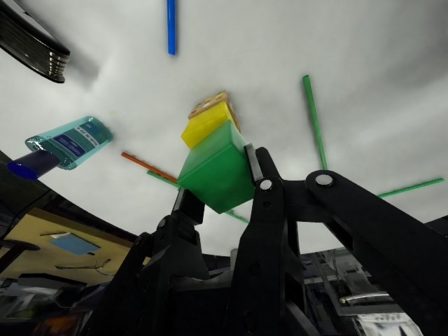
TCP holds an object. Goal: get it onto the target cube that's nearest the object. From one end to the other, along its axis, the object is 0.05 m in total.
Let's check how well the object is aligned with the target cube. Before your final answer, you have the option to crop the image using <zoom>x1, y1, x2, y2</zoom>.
<zoom>150, 100, 310, 260</zoom>
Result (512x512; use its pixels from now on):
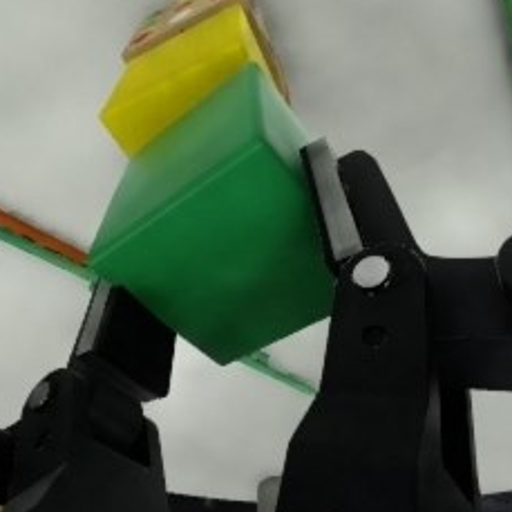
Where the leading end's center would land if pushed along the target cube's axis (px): (237, 159)

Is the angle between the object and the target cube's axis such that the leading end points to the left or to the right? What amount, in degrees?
Right, 1°
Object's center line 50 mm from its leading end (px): (237, 278)
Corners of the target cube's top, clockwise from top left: (95, 117), (241, 42), (304, 179), (179, 228)
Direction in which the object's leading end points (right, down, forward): [0.00, -0.59, 0.81]

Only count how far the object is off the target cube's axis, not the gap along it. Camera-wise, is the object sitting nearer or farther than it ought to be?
farther

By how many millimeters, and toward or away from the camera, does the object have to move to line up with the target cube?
3.0 mm toward the camera.

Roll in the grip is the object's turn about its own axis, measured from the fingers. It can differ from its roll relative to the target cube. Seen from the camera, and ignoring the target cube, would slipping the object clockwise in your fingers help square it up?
Yes

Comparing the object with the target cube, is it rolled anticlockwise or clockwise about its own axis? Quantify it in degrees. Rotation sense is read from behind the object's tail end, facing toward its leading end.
Anticlockwise, 12°

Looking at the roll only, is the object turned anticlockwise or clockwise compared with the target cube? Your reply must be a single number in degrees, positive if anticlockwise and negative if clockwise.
12

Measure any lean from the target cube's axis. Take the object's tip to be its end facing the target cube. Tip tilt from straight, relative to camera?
3° away from the camera.

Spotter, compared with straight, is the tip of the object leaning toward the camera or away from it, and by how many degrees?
Away from the camera, 3°
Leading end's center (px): (237, 167)
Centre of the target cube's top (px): (205, 149)
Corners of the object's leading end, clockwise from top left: (128, 155), (253, 56), (342, 178), (226, 249)
